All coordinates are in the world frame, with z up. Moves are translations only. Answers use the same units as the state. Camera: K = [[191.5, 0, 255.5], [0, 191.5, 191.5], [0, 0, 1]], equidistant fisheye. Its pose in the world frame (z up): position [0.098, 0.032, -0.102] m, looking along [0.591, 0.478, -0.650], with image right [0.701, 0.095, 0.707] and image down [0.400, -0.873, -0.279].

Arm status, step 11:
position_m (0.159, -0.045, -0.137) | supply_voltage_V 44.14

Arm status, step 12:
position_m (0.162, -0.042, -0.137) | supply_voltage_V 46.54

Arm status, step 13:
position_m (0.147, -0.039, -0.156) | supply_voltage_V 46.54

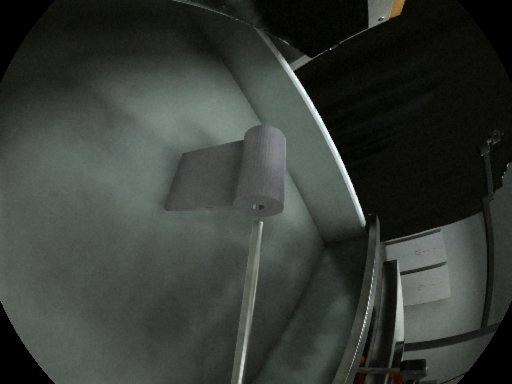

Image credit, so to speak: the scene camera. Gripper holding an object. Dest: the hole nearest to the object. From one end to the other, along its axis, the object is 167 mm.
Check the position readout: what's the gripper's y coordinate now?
-0.039

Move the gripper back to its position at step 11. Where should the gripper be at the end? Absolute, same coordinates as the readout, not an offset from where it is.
(0.159, -0.045, -0.137)

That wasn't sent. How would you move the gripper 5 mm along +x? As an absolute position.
(0.152, -0.039, -0.156)

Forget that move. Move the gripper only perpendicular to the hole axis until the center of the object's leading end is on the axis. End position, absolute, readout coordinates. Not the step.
(0.148, -0.039, -0.158)
